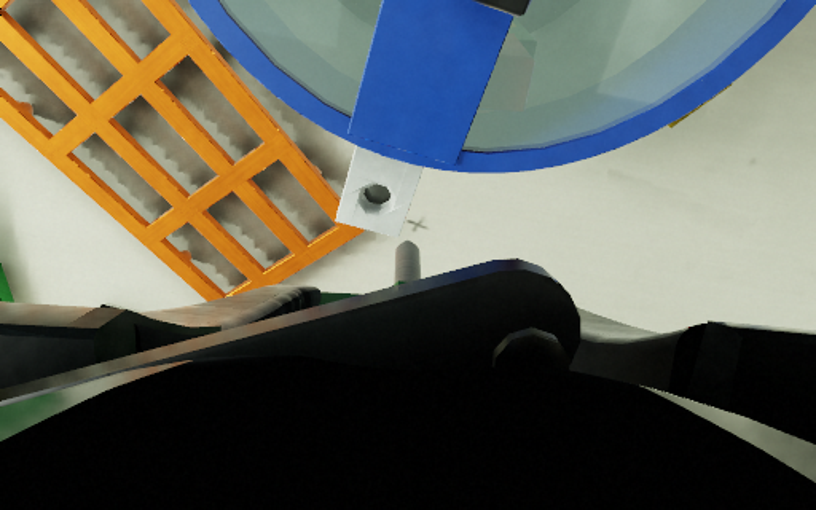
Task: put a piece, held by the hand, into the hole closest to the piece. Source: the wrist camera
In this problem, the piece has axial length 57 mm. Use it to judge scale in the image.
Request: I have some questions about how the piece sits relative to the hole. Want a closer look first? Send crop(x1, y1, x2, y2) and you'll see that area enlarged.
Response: crop(370, 160, 530, 320)
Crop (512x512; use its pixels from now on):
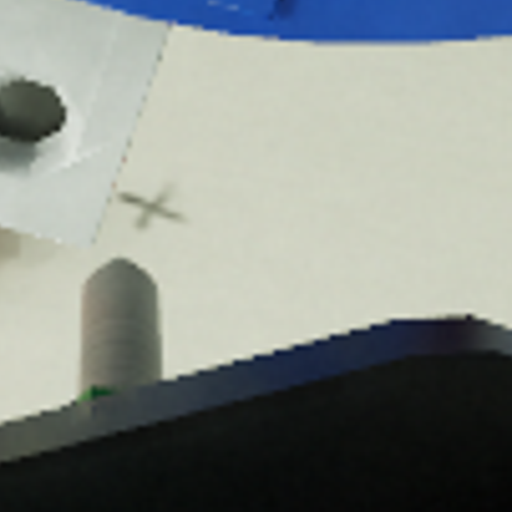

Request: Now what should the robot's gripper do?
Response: Tilt the piece's rear end 4.9° farther from the camera, pivoting on its leading end. Shift the piece 8 mm left and 5 mm closer to the camera. Then guide it straight in.

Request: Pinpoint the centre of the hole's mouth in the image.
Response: (24, 126)

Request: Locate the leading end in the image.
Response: (120, 267)

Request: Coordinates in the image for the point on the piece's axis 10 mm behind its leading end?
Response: (120, 329)

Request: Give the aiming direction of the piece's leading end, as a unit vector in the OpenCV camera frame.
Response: [0.00, -0.48, 0.88]

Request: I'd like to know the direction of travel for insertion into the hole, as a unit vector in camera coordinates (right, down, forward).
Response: [0.00, -0.55, 0.83]

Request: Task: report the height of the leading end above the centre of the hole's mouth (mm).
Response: 13

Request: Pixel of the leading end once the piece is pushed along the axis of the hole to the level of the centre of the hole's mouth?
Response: (120, 185)

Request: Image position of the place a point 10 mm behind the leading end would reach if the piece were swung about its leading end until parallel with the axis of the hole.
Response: (120, 339)
